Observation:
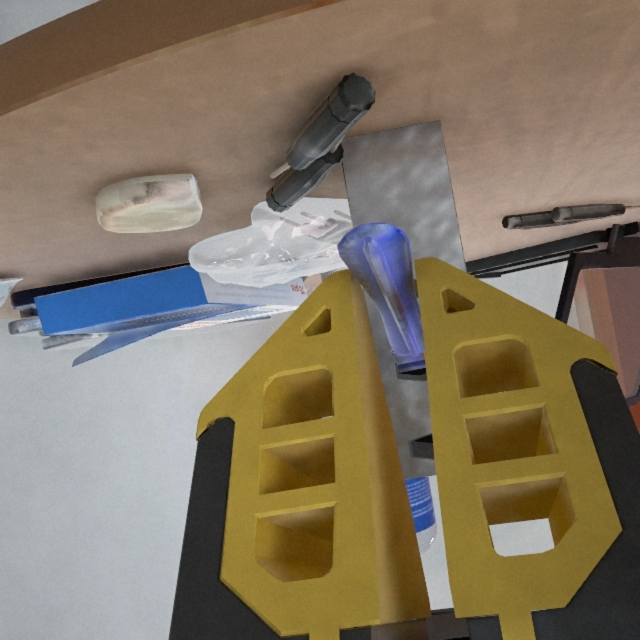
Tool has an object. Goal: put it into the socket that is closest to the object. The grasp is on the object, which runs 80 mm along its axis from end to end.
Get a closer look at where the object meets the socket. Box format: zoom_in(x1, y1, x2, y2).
zoom_in(340, 310, 460, 430)
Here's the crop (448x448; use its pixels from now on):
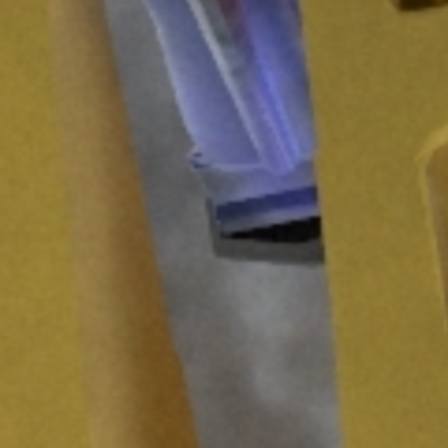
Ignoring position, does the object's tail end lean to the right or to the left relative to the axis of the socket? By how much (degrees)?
Left, 8 degrees
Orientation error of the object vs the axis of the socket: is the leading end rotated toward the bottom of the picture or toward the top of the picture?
Down
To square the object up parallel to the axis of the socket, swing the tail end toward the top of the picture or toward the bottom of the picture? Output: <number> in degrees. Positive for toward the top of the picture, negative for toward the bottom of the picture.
-15
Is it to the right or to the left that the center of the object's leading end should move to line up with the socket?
Right
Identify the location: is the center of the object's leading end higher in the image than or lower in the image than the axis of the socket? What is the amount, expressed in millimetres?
Higher, 2 mm
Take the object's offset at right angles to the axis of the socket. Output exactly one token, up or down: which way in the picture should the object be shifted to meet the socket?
down
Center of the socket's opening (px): [312, 215]
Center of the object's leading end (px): [302, 197]
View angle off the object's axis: 15 degrees
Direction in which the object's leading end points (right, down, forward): [0.22, 0.29, 0.93]
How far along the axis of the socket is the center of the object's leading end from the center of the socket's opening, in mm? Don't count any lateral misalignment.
Can't tell exactly from nearly end-on: roughly 0 to 22 mm. A look from the side would help.
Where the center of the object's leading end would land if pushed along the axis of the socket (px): [294, 192]
